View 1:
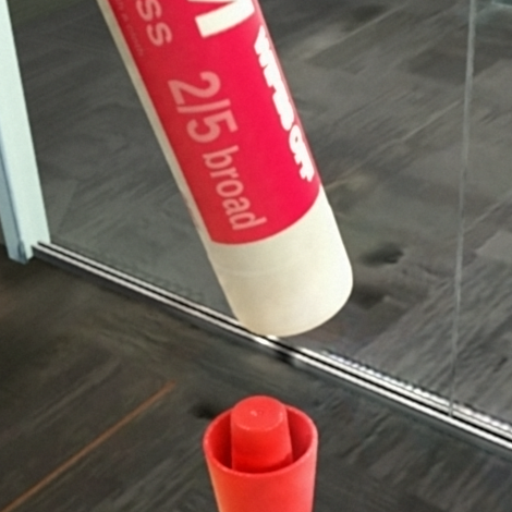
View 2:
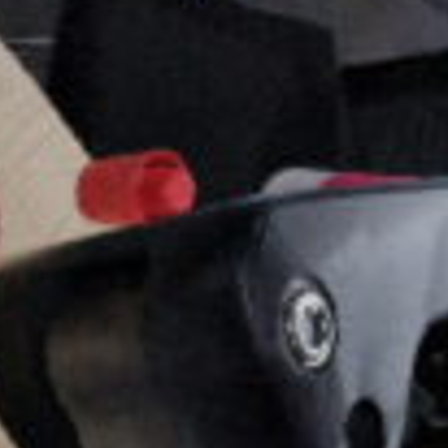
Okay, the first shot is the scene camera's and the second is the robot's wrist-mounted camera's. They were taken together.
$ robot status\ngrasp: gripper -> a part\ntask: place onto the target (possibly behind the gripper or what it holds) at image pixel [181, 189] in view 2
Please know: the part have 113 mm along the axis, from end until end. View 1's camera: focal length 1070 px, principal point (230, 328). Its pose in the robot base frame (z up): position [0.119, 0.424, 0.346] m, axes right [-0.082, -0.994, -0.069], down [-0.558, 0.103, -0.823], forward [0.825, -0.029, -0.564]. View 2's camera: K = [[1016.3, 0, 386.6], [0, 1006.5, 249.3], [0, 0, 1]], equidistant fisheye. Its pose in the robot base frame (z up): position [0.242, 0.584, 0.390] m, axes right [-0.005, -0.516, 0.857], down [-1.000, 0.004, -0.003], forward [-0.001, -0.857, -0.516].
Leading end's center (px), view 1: (293, 294)
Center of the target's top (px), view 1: (257, 412)
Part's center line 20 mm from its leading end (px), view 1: (251, 186)
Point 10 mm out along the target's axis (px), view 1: (254, 362)
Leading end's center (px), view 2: (289, 211)
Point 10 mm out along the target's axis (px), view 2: (215, 187)
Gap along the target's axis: 26 mm
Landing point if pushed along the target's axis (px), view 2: (199, 214)
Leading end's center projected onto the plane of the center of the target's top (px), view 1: (299, 429)

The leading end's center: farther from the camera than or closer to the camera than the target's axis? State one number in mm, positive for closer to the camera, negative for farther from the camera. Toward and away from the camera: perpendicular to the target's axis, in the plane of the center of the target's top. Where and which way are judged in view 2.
-6

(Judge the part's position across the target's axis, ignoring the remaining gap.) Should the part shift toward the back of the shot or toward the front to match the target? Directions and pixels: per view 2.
Toward the front

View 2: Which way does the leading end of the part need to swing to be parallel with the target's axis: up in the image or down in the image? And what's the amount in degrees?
4.8 deg down

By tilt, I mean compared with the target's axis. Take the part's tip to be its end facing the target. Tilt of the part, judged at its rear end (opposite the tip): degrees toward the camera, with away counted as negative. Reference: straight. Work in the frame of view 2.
15.8°

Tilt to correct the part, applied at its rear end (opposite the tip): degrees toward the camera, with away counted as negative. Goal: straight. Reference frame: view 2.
-15.8°

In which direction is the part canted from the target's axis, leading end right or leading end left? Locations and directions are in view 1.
Right

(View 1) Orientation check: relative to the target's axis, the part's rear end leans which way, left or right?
Left
